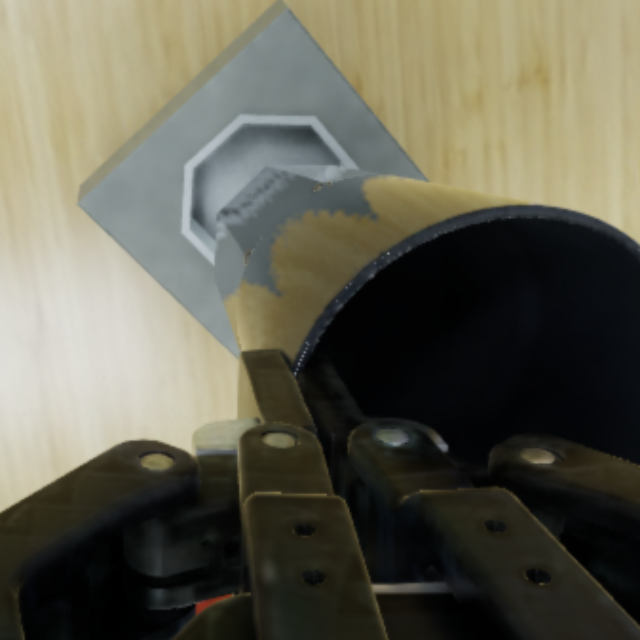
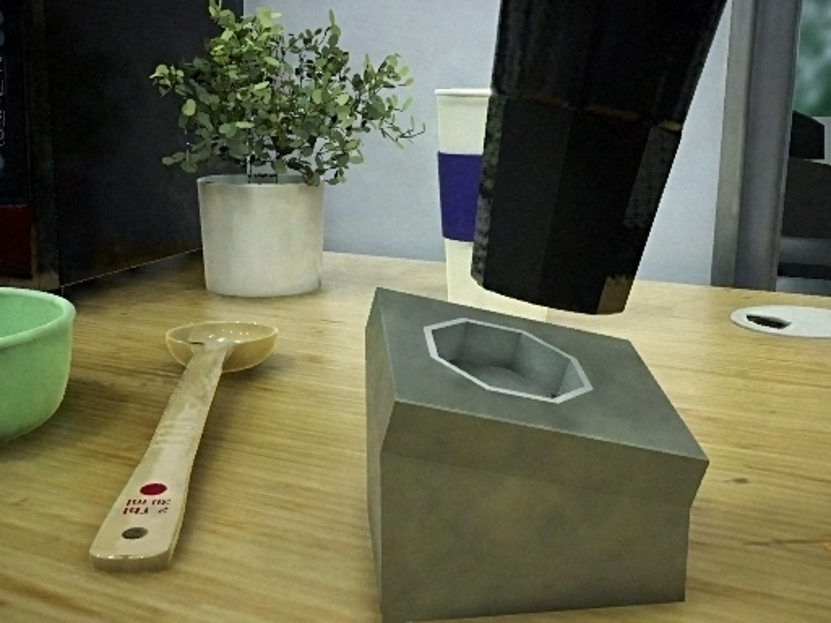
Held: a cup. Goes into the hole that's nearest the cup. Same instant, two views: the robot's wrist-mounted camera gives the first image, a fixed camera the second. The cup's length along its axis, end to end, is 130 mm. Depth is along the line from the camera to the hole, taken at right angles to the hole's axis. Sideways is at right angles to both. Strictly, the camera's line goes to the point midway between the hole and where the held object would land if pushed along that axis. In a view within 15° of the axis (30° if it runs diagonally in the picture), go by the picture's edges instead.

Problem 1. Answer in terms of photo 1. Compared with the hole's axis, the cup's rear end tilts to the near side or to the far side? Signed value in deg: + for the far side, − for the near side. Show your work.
Leading end at (290, 243)
50 mm back along its center line: (343, 289)
If it were straight, that would be at (317, 317)
The difference has a component of 16.2 px to the near side
At about 3.19 px/mm, that's 16.2 / 3.19 = 5.1 mm
Its rear end leans asin(5.1 / 50) = 6° that way, so its leading end points to the far side
=> -6

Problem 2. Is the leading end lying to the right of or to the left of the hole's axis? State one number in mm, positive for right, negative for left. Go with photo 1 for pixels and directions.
+2.3

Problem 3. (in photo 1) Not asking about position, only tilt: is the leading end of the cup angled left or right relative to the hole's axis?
left

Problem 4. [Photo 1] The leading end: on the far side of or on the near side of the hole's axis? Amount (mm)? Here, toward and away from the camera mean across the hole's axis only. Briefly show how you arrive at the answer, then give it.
Photo 1: leading end at (290, 243), hole at (268, 201)
Photo 2: leading end at (544, 296), hole at (506, 357)
Let g be the gap along the axis, d the offset away from photo 1's camera, and s the offset to the right in photo 1
s ≈ 2.3 mm
In photo 1 it looks 15.1 mm out along the axis: 0.38 g + 0.92 d - 0.01 s = 15.1
In photo 2 it looks 24.4 mm out along the axis: 0.93 g - 0.02 d + 0.37 s = 24.4
Solving: g = 25.4 mm, d = 5.9 mm
=> far side, 5.9 mm
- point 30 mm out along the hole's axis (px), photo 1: (280, 236)
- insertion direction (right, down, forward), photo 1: [0.03, -0.53, 0.85]
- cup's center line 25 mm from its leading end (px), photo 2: (561, 225)
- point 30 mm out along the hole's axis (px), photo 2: (532, 281)
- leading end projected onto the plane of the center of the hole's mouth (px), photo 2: (523, 361)
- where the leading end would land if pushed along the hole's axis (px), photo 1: (279, 213)

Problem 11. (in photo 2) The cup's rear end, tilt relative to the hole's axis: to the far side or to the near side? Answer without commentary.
far side
